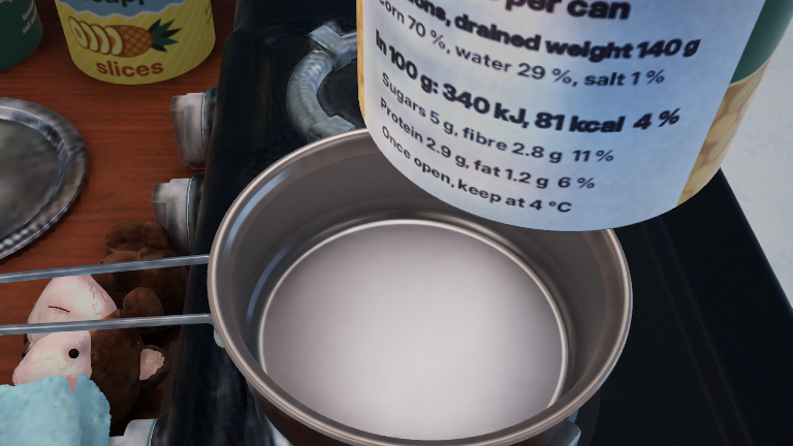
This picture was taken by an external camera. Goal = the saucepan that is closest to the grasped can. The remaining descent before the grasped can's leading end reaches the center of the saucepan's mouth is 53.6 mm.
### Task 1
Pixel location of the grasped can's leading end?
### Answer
(542, 91)

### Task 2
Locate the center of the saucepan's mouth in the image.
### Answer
(421, 262)

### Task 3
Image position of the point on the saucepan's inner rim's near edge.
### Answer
(386, 437)

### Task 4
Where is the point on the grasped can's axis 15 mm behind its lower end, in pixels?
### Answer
(556, 22)

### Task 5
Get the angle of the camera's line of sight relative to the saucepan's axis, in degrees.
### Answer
41°

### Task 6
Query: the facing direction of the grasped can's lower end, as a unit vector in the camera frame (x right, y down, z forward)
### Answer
[-0.01, 0.63, 0.78]

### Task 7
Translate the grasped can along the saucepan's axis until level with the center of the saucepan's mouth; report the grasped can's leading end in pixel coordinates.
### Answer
(501, 281)

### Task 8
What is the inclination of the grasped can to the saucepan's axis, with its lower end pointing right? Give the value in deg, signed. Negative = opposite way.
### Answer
1

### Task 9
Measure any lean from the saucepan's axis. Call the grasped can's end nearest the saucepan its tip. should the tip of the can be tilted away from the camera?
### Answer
no

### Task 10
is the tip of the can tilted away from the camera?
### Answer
yes

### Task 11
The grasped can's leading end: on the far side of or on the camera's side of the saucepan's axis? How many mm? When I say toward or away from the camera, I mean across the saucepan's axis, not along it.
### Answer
Camera's side, 1.8 mm
